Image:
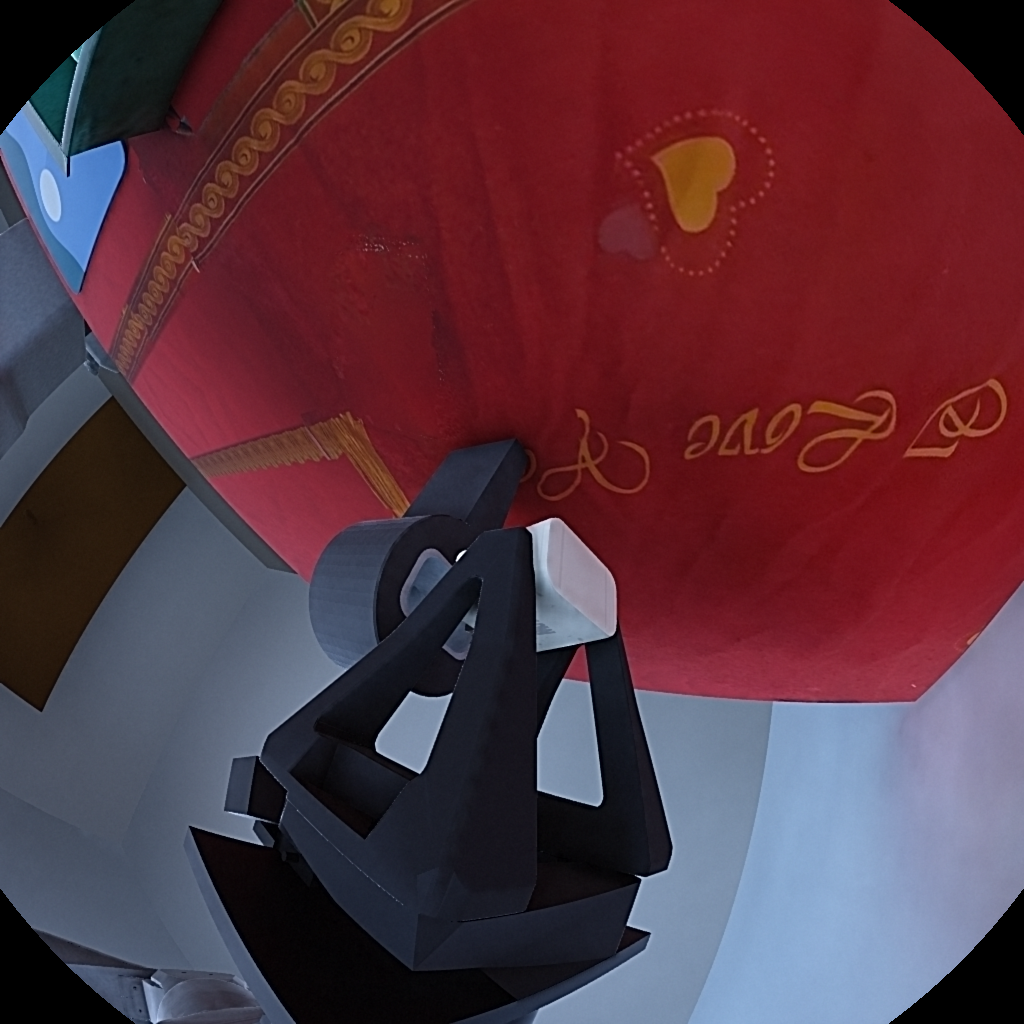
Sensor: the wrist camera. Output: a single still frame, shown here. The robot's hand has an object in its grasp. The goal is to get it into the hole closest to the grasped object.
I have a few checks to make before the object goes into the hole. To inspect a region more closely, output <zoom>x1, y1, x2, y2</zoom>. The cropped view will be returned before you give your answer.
<zoom>200, 400, 620, 820</zoom>
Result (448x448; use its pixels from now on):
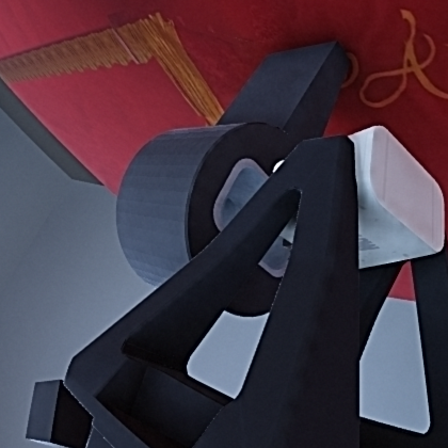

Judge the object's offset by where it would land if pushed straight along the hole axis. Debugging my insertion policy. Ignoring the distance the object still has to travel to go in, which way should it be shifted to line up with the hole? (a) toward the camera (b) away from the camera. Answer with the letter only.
b

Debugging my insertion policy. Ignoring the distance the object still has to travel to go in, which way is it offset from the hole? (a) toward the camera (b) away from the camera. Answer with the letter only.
a

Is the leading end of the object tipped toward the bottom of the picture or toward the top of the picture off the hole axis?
Down

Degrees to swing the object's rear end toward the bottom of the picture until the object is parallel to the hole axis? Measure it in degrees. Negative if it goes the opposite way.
15

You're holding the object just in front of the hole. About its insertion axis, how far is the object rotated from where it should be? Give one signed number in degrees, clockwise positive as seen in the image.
-5°

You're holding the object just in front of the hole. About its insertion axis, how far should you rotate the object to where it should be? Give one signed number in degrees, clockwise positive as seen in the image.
+5°

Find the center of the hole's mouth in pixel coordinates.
[263, 220]

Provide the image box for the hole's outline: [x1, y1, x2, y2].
[220, 167, 299, 270]

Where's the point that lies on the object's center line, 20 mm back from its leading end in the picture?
[325, 215]

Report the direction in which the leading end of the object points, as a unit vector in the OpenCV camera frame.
[-0.79, 0.32, 0.52]

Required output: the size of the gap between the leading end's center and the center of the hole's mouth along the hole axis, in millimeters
11 mm

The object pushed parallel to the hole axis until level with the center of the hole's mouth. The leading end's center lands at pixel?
[243, 226]
